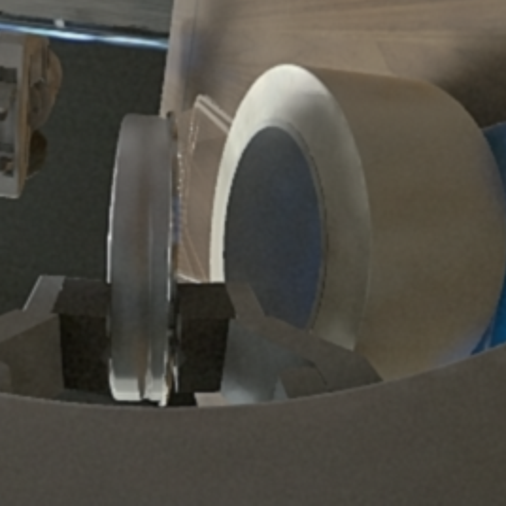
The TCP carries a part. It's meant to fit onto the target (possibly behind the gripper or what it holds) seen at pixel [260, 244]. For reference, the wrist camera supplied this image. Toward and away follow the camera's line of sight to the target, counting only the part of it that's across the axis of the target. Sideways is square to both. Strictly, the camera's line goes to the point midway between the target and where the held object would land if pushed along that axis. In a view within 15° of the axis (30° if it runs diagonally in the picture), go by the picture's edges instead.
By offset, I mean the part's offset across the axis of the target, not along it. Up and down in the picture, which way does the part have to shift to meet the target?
Up

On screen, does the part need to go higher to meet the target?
Yes

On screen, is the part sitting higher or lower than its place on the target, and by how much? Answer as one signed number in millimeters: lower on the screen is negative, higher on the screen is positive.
-5 mm

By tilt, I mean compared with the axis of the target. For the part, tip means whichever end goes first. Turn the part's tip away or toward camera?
away

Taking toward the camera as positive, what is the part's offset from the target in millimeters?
6 mm

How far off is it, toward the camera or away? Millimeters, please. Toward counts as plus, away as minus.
+6 mm

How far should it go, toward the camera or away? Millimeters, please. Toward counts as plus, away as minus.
-6 mm
